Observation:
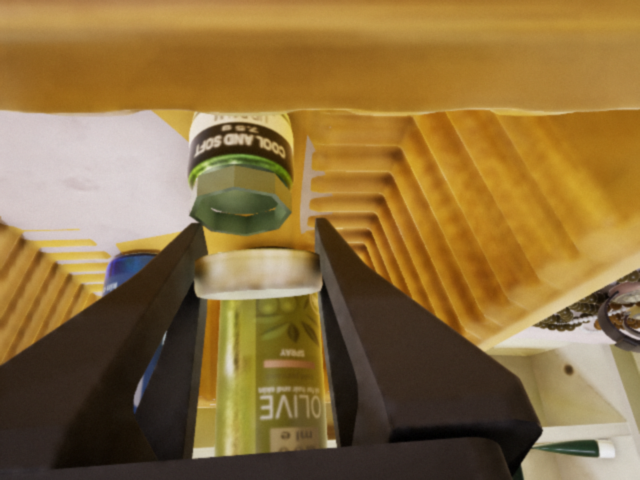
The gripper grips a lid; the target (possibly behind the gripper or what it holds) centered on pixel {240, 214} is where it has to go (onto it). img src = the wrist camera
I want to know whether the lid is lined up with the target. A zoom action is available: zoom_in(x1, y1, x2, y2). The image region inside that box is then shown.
zoom_in(120, 130, 340, 350)
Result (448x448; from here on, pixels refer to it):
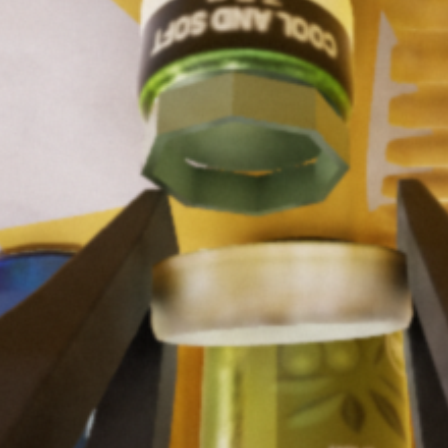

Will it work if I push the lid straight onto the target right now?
No. Tilt the lid's rear end 2 degrees left and 14 degrees towards the camera, pivoting on its leading end. Shift the lid 4.8 mm left. Then guide it straight on.
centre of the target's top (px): (246, 172)
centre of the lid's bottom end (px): (282, 263)
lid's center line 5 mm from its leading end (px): (283, 302)
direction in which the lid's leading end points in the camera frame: [-0.06, -0.98, 0.19]
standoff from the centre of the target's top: 12.9 mm
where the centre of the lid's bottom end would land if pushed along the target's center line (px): (282, 174)
